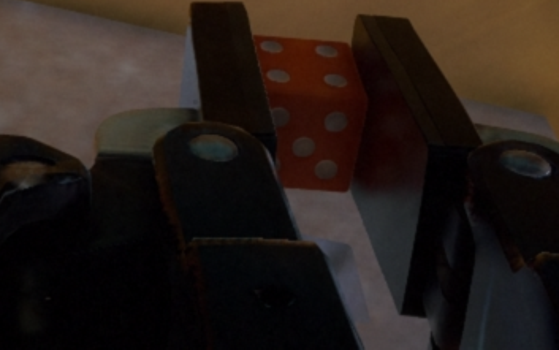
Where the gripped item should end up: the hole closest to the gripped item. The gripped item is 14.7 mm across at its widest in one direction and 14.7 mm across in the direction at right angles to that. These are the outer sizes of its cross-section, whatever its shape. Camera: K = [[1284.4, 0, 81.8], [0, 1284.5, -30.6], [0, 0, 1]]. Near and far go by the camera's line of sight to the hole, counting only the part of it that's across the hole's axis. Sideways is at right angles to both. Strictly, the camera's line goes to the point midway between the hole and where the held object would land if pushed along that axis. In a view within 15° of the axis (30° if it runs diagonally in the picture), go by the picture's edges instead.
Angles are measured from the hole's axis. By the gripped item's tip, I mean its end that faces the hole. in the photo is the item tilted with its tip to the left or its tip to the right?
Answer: right

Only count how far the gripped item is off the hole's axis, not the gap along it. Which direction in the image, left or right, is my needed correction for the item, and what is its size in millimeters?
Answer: Right, 8 mm
